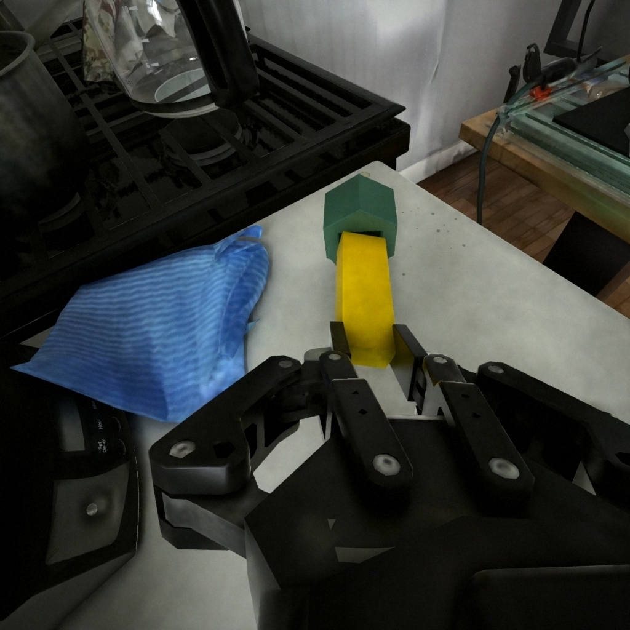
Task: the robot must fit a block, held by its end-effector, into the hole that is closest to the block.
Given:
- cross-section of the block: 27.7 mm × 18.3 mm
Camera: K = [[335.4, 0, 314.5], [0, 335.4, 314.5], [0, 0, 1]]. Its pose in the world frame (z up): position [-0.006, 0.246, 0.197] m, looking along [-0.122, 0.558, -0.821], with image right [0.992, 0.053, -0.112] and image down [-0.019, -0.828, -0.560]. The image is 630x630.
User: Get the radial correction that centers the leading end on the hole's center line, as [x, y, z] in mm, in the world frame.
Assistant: [-0.2, 0.0, -0.3]
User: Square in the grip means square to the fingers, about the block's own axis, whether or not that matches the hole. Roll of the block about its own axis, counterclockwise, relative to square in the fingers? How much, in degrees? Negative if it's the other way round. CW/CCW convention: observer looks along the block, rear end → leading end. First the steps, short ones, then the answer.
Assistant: Across its leading end, its midline runs from (339,241) to (381,248)
Square in the fingers, that would run from (338,243) to (381,246)
So it's rolled about 7° clockwise
Final answer: -7
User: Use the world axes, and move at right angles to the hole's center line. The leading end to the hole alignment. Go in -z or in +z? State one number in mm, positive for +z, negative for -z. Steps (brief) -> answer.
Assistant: Move right ≈ -0.2 mm, along [1.00, 0.00, 0.02]
Move away from the camera ≈ 0.3 mm, along [0.02, 0.00, -1.00]
z: -0.2 × 0.02 + 0.3 × -1.0 = -0.3 mm
Final answer: -0.3
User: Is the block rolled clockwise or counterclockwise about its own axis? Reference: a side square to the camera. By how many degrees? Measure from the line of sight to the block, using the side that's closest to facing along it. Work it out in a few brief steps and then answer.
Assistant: Across its leading end, its midline runs from (339,241) to (381,248)
Square to the camera, that would run from (338,246) to (382,243)
So it's rolled about 17° clockwise
Final answer: Clockwise, 17°
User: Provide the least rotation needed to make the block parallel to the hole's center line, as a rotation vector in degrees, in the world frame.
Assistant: [3, 0, 0]
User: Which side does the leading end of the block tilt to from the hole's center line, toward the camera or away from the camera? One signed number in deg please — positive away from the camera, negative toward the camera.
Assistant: 3
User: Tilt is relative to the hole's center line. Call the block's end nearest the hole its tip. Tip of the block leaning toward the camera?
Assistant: No
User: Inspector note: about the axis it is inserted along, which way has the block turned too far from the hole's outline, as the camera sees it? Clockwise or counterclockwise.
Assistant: clockwise
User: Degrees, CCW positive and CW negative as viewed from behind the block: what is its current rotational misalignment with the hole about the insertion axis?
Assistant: -16°
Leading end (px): (360,244)
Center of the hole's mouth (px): (359,243)
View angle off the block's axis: 42°
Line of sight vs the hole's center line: 44°
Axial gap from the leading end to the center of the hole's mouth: 2.0 mm
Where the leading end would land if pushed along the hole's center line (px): (360,242)
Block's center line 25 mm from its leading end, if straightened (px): (361,274)
